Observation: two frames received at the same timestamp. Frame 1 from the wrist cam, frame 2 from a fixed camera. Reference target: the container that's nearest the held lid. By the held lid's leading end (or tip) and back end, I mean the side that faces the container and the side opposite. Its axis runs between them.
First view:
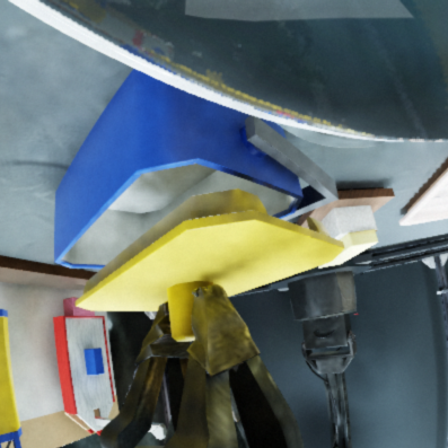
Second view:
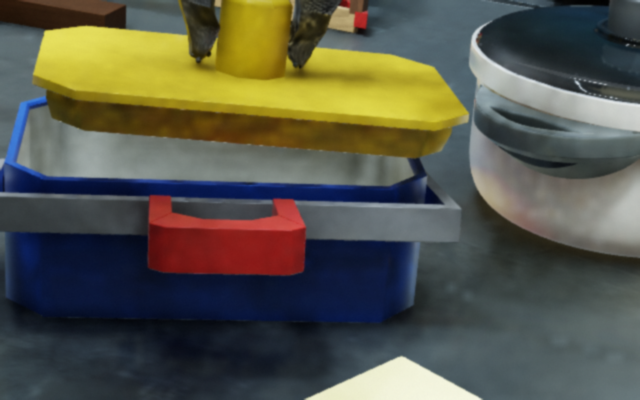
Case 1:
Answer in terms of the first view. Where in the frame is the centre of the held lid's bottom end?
(187, 259)
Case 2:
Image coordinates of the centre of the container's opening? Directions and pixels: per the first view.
(159, 238)
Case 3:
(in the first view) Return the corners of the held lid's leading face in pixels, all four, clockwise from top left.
(80, 285), (212, 177), (332, 225), (178, 290)
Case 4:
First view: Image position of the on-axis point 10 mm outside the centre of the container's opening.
(161, 259)
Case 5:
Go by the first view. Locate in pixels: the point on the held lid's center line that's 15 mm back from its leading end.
(191, 291)
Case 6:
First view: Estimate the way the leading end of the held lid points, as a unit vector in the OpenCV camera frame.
[-0.12, -0.96, 0.27]
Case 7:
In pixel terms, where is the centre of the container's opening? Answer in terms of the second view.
(216, 137)
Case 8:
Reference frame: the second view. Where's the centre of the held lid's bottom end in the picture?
(244, 112)
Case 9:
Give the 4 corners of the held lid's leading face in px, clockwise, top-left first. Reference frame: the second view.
(60, 68), (409, 99), (449, 162), (48, 128)
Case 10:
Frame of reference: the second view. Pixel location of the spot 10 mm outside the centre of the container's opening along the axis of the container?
(217, 106)
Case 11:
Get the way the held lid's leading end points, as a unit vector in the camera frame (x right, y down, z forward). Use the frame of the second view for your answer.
[-0.12, 0.94, 0.32]
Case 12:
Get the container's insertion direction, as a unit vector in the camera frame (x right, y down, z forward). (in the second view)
[-0.07, 0.92, 0.38]
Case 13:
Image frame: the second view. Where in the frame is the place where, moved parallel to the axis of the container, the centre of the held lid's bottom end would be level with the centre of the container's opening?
(242, 148)
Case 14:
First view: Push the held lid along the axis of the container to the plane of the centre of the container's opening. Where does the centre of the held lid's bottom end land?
(184, 235)
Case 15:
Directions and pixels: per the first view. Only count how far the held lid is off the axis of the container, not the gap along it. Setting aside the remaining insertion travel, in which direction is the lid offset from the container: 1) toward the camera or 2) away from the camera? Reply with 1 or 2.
1
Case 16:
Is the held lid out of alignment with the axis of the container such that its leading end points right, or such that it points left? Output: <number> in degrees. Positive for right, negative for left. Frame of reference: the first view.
0.7
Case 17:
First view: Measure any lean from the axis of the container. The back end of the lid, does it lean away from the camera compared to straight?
No
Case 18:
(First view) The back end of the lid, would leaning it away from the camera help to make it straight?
Yes
